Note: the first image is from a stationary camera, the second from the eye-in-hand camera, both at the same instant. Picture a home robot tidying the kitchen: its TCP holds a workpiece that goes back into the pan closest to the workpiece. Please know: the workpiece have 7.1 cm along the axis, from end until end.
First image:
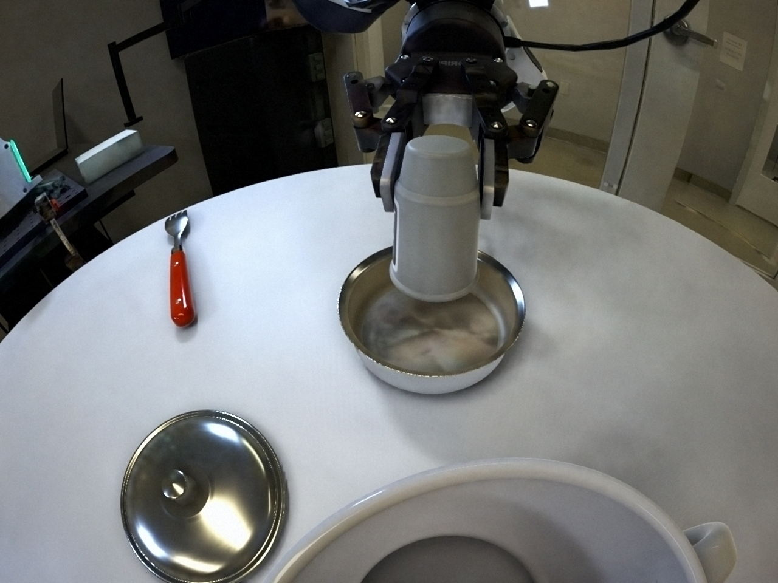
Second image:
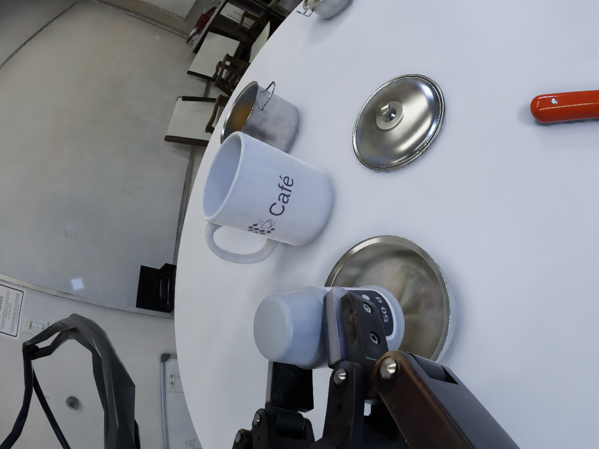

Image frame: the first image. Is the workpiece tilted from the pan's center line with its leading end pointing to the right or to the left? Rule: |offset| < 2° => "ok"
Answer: ok
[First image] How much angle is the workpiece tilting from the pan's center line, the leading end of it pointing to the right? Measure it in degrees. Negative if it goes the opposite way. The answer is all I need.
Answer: -1
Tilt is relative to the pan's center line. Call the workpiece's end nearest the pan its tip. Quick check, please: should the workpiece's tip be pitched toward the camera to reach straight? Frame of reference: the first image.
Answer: No
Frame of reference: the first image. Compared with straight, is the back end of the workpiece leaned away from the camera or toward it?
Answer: Away from the camera
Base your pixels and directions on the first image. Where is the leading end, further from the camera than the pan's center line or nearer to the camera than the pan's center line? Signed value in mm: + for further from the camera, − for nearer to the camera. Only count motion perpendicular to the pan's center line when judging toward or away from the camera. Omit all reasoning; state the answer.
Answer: 8
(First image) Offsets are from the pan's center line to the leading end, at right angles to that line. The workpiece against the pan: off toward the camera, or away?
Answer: away
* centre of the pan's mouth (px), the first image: (432, 295)
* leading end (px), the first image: (434, 273)
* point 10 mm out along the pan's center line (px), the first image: (432, 281)
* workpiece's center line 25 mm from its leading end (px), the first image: (436, 233)
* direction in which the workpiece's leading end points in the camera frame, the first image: [0.03, 0.74, 0.67]
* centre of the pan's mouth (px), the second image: (374, 314)
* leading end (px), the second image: (371, 325)
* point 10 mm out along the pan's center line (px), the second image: (364, 314)
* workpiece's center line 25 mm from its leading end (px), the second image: (342, 326)
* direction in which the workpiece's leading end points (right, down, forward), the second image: [0.77, 0.22, 0.60]
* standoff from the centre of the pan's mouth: 8 mm
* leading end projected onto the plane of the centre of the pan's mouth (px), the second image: (379, 325)
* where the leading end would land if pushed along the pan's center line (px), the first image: (433, 285)
